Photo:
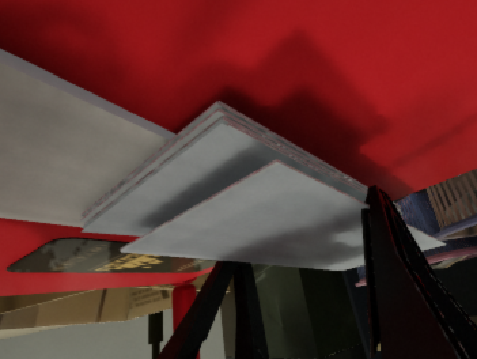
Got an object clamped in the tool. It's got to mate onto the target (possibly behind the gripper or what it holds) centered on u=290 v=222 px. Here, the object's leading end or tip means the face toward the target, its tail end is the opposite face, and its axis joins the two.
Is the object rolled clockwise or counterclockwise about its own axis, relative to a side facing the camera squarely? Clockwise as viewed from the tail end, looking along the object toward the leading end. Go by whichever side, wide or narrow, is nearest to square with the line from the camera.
Counterclockwise

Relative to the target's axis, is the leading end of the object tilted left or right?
Right

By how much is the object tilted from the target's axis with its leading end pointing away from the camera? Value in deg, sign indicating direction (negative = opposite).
2

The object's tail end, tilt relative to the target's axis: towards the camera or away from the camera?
Towards

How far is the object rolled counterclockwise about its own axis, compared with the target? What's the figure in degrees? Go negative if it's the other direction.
3

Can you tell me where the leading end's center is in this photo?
(328, 245)

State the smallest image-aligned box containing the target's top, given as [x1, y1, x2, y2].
[78, 124, 404, 250]

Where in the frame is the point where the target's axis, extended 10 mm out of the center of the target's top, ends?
(294, 239)

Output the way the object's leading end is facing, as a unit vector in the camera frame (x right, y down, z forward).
[-0.13, -0.88, 0.46]

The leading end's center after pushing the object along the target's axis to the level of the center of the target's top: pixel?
(320, 215)

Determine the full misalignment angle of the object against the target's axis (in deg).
5°
